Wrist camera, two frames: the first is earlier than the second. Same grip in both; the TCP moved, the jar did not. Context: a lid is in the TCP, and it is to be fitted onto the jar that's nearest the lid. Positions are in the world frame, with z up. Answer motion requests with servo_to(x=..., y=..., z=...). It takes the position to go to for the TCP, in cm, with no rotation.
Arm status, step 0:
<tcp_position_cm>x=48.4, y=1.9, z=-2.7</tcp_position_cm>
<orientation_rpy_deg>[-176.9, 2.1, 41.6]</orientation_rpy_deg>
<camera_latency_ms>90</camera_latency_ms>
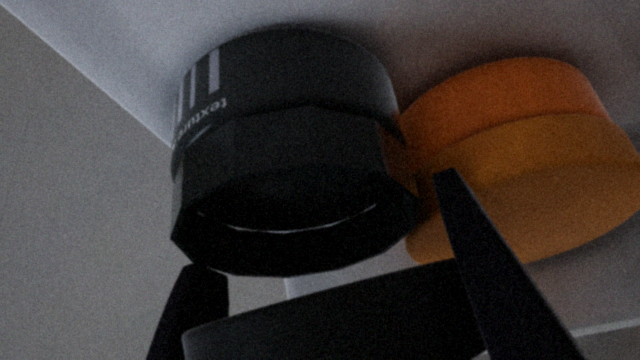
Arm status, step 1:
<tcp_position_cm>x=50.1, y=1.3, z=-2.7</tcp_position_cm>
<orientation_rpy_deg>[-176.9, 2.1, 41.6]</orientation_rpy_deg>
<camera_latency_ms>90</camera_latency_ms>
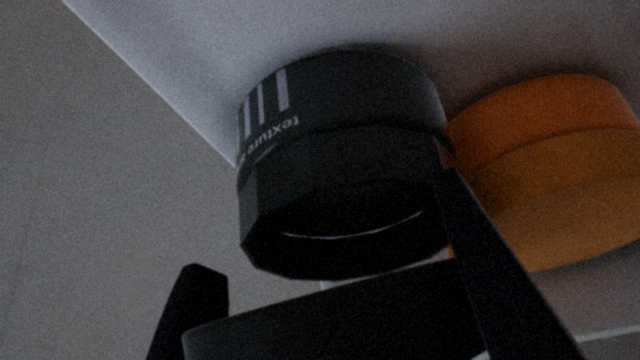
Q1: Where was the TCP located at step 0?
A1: x=48.4, y=1.9, z=-2.7
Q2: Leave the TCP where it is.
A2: servo_to(x=50.1, y=1.3, z=-2.7)
